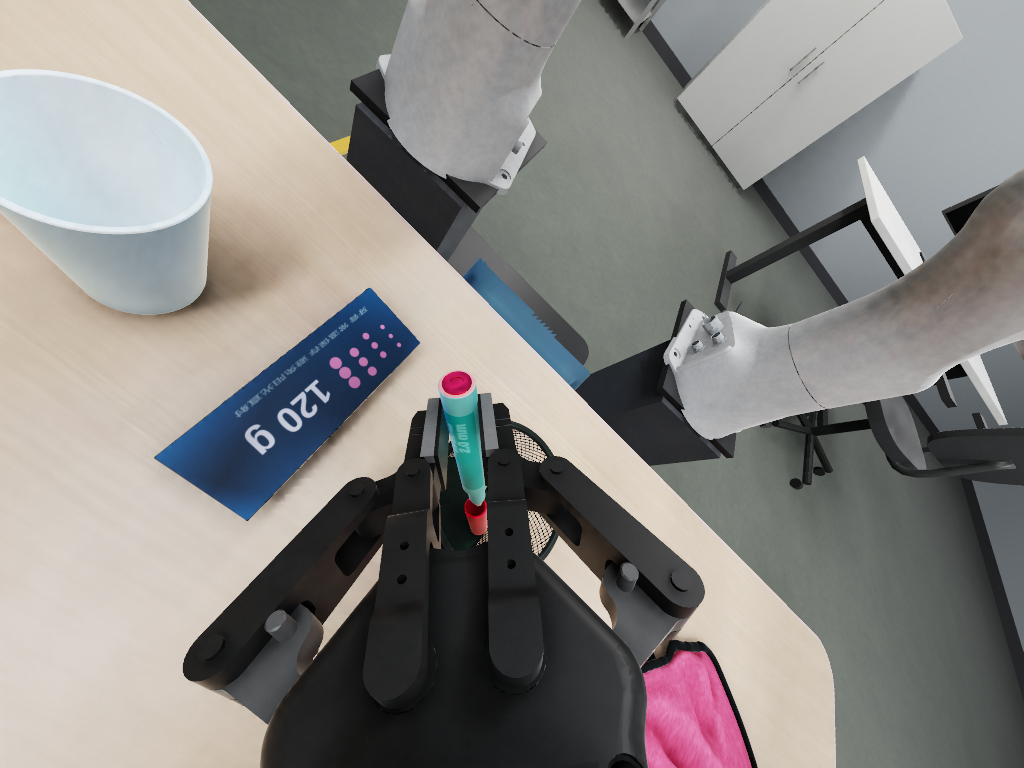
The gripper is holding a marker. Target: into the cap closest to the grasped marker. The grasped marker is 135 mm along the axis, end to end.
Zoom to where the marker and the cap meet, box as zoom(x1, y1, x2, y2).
zoom(440, 450, 540, 550)
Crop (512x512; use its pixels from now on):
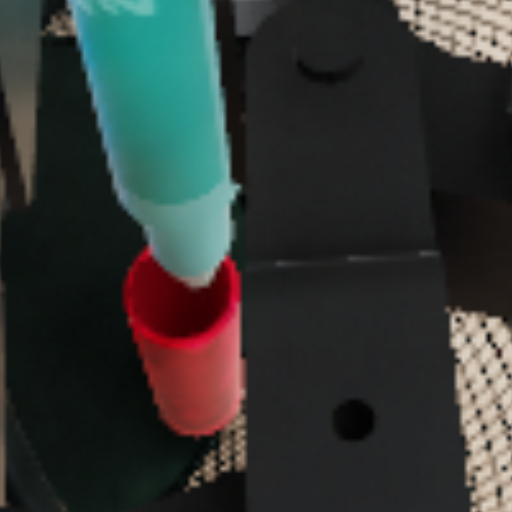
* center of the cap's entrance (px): (181, 289)
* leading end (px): (198, 278)
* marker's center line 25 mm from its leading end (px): (185, 204)
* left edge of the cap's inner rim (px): (132, 299)
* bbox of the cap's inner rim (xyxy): [132, 242, 230, 337]
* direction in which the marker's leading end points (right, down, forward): [0.00, 0.64, 0.77]
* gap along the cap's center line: 6.8 mm
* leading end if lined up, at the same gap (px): (178, 270)
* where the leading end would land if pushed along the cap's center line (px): (201, 296)
